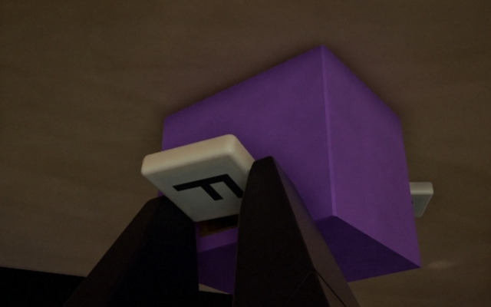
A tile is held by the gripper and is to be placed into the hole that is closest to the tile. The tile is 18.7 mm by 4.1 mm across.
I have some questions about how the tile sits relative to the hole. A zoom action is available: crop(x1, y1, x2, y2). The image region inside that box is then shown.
crop(140, 90, 340, 290)
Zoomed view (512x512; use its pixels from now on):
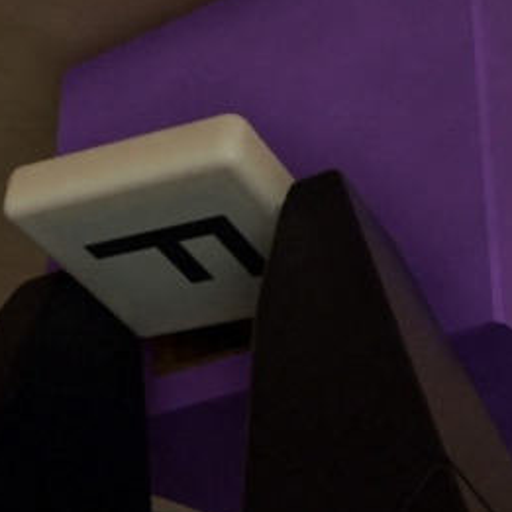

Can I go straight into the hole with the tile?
Not yet. Swing the tile's tail end 12.9 degrees toward the bottom of the picture and 3.6 degrees to the far side, pivoting on its leading end. Then guide it straight in.

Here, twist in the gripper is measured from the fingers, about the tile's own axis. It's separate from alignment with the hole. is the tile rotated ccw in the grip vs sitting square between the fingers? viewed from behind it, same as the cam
no

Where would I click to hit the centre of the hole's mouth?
(268, 308)

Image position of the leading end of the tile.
(247, 300)

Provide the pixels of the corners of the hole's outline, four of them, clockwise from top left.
(174, 310), (372, 246), (374, 307), (171, 367)

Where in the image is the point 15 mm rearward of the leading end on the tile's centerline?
(142, 190)

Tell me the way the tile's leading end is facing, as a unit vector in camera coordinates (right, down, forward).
[0.46, 0.56, 0.69]

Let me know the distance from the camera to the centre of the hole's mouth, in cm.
11.5 cm

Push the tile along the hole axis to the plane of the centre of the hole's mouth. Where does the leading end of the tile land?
(271, 312)

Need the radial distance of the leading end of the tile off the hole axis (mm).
0.5 mm
